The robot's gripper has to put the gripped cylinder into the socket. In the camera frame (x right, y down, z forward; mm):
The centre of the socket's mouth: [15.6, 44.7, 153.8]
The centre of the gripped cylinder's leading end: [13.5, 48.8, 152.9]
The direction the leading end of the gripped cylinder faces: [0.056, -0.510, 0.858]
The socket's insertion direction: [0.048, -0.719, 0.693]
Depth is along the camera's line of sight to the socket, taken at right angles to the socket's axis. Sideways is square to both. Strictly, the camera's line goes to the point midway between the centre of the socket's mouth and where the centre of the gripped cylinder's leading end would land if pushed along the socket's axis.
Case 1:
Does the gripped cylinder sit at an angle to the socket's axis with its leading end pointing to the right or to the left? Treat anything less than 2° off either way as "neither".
neither
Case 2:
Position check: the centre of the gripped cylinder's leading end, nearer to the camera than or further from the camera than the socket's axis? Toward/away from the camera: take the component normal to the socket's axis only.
further
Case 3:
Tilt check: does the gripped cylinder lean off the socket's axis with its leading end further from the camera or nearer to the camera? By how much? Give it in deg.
15° further
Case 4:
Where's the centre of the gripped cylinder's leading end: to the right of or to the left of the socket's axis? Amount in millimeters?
2.1 mm left
